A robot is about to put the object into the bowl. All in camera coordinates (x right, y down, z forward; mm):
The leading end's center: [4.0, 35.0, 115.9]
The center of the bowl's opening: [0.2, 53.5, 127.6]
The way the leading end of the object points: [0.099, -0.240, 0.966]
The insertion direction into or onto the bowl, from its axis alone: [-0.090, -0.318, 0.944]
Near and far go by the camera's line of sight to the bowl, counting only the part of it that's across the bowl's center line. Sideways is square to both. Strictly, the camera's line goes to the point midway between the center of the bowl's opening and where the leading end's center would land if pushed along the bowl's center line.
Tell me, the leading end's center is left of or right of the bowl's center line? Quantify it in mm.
right, 6.2 mm

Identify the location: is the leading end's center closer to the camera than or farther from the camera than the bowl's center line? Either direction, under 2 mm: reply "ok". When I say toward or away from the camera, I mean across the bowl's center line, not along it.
closer

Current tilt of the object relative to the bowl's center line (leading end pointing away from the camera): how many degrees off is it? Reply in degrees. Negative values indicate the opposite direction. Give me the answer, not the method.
6

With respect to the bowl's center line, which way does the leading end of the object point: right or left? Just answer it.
right
